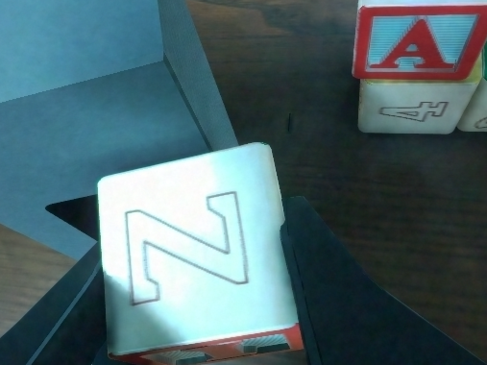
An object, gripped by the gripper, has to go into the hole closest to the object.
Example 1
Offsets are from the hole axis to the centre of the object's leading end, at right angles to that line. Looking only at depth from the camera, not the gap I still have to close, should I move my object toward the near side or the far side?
Toward the far side.

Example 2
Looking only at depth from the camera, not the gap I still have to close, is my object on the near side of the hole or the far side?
It's on the near side.

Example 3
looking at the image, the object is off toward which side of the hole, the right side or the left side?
the right side

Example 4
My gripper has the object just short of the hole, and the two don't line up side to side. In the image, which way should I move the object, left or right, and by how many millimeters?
Left, 13 mm

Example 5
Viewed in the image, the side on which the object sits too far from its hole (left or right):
Right

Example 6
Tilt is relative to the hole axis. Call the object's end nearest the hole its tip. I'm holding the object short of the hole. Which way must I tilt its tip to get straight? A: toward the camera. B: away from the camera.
A

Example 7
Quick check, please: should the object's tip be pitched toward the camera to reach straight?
Yes

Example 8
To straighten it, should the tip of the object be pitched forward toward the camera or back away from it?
The tip should be pitched forward toward the camera.
